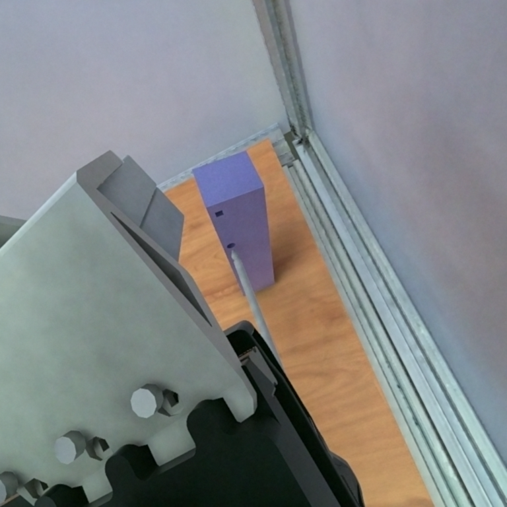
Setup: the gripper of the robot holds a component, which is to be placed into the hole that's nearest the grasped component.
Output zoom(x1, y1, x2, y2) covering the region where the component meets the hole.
zoom(190, 230, 290, 330)
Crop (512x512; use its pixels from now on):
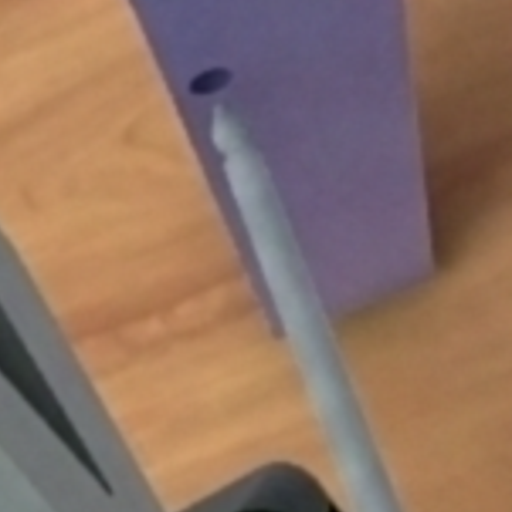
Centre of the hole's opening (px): (210, 81)
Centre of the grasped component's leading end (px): (221, 106)
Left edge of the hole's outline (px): (188, 90)
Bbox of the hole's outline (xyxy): [188, 67, 233, 95]
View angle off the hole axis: 60°
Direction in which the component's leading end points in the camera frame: [-0.32, -0.74, 0.59]
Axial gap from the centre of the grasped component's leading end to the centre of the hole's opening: 5 mm
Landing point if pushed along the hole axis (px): (212, 81)
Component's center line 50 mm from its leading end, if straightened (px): (331, 388)
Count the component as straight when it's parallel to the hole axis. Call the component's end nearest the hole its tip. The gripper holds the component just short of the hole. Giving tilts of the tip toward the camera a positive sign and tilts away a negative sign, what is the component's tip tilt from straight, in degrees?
-9°
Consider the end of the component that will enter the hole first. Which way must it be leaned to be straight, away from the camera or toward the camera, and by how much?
Toward the camera, 9°
